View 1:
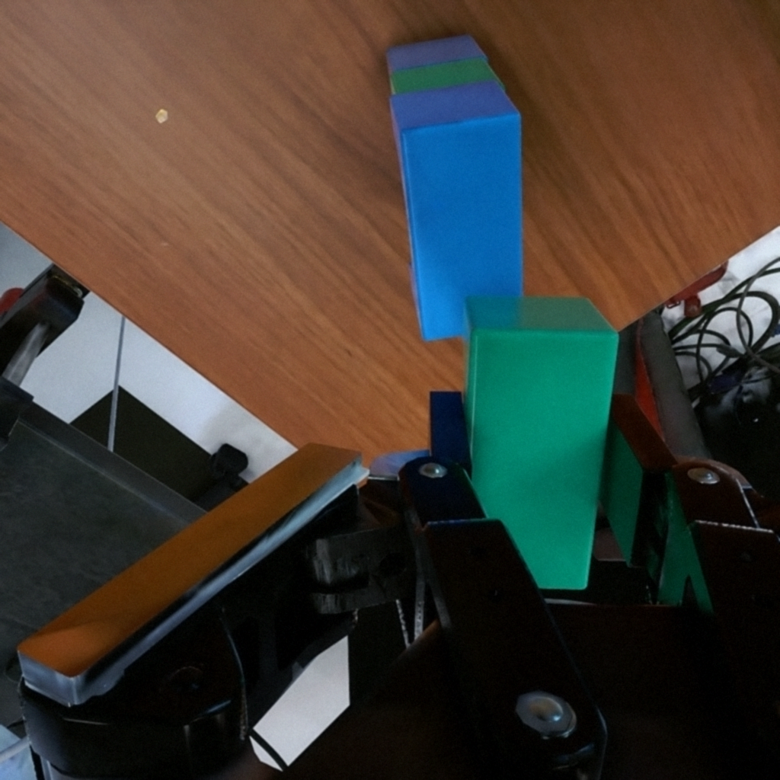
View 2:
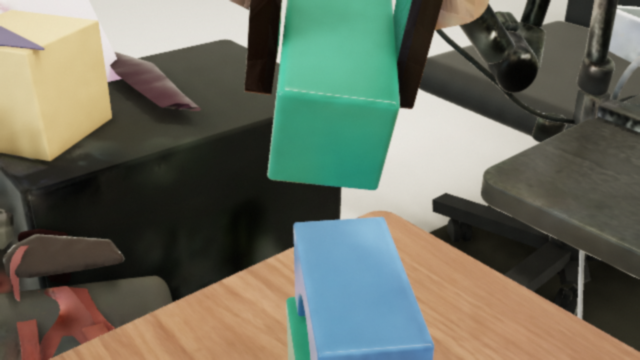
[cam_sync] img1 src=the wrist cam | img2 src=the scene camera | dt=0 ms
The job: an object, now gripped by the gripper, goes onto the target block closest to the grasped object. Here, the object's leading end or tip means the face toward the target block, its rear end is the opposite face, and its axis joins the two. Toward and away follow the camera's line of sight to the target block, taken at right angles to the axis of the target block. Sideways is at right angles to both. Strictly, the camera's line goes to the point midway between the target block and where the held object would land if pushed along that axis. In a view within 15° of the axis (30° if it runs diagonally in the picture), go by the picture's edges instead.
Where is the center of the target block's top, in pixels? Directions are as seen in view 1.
(467, 239)
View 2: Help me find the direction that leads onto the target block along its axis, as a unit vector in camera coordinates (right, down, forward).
[-0.01, 0.88, 0.48]
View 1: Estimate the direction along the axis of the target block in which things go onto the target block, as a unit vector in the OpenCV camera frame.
[-0.08, -0.61, 0.79]
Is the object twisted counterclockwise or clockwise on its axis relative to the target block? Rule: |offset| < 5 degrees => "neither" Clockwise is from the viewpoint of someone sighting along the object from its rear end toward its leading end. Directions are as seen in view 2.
Clockwise
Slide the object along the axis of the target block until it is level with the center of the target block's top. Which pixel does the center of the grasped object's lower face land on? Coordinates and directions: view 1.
(489, 334)
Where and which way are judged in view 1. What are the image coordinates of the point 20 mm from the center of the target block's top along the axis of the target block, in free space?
(481, 277)
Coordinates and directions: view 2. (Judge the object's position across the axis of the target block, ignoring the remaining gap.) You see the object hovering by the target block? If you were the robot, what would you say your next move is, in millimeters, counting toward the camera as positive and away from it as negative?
+29.3 mm
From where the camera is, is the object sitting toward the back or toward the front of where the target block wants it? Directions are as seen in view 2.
back
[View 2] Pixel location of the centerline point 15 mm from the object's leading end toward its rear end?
(332, 70)
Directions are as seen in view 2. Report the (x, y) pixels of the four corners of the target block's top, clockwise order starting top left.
(292, 220), (385, 214), (437, 346), (316, 356)
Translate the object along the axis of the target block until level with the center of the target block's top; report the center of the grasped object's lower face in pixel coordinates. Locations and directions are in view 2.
(324, 218)
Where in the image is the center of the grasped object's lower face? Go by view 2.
(325, 112)
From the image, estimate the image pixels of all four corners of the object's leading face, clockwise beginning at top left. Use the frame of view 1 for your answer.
(463, 293), (589, 296), (564, 522), (452, 519)
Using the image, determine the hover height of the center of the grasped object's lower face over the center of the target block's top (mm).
35.7 mm
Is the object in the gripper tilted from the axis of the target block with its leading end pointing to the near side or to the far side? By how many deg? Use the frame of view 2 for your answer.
Far side, 17 degrees
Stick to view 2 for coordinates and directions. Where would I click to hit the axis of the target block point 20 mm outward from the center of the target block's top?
(357, 213)
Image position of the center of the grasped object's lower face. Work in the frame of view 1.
(517, 414)
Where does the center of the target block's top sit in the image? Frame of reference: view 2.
(355, 275)
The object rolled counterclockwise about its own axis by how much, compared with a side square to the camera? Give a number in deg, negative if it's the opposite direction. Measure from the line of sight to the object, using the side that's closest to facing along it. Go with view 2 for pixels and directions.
+5
